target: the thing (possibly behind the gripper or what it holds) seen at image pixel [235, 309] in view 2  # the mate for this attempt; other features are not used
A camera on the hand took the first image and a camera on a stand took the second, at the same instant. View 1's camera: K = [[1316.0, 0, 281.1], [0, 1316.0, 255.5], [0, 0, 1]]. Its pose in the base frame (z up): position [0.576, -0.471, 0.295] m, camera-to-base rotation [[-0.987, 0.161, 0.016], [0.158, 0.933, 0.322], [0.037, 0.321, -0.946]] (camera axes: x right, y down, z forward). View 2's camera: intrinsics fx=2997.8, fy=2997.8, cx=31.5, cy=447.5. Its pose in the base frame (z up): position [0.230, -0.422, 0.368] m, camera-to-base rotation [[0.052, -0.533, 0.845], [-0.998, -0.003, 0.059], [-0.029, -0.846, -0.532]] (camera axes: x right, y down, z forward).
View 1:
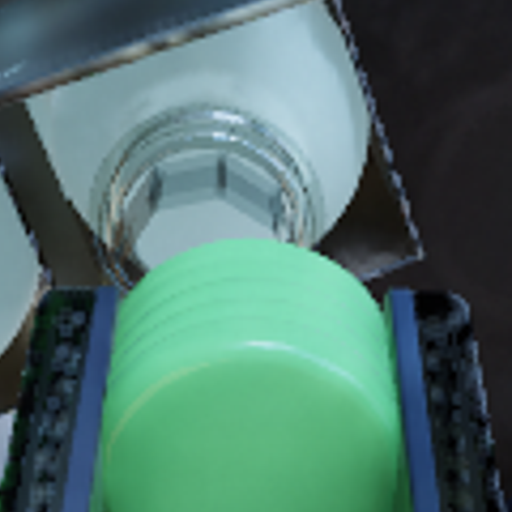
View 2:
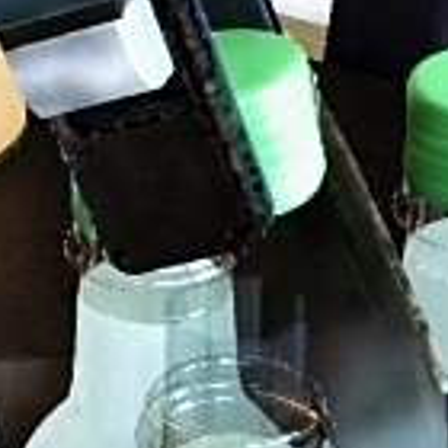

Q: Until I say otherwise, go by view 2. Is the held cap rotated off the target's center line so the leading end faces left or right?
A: Right
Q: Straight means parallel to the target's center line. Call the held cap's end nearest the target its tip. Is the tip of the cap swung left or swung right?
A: It's swung right.
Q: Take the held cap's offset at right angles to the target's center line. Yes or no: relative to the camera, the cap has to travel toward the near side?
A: No
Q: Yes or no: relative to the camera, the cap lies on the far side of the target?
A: No
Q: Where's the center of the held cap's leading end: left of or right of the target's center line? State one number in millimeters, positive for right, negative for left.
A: -1
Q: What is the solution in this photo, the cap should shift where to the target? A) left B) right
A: B
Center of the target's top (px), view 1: [204, 278]
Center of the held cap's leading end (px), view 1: [248, 357]
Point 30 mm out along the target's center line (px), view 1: [198, 400]
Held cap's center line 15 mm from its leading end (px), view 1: [248, 459]
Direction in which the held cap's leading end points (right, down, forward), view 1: [-0.02, -0.48, 0.88]
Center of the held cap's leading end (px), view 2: [229, 188]
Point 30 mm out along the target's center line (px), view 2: [237, 109]
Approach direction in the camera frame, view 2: [0.03, 0.85, 0.53]
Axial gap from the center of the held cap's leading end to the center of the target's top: 21 mm
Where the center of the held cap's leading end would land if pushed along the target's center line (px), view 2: [228, 324]
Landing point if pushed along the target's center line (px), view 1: [246, 280]
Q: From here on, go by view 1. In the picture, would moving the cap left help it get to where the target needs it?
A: Yes
